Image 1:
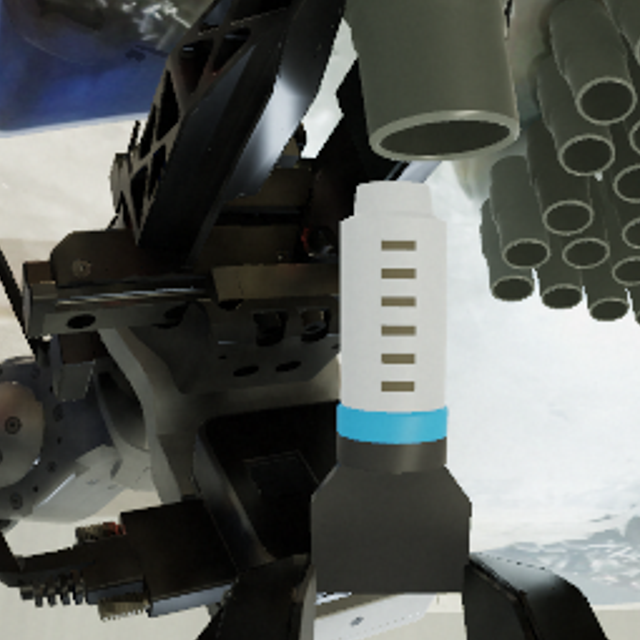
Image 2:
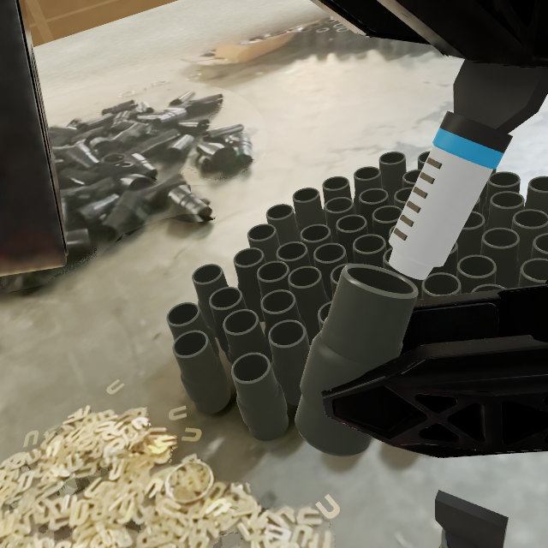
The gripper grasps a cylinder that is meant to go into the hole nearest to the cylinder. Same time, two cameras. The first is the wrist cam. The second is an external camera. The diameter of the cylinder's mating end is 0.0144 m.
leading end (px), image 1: (393, 186)
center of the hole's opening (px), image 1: (445, 142)
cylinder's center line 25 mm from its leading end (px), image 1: (393, 367)
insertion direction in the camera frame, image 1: [-0.10, -0.99, -0.12]
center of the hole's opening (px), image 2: (380, 278)
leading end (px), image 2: (407, 269)
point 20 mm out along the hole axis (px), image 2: (403, 206)
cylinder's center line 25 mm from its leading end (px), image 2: (453, 177)
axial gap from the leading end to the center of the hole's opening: 6 mm
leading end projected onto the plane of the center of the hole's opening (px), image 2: (400, 290)
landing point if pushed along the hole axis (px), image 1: (388, 147)
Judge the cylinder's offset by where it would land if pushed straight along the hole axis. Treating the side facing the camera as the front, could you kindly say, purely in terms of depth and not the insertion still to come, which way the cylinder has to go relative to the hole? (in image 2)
Toward the back
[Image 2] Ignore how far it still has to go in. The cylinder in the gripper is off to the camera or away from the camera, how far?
To the camera, 5 mm.
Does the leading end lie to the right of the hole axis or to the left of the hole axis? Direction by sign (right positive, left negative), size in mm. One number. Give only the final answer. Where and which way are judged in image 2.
6
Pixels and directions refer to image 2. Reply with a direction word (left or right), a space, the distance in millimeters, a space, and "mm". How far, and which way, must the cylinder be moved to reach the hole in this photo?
left 6 mm
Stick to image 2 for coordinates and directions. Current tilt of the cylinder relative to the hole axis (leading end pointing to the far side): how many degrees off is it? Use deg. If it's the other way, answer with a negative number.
1
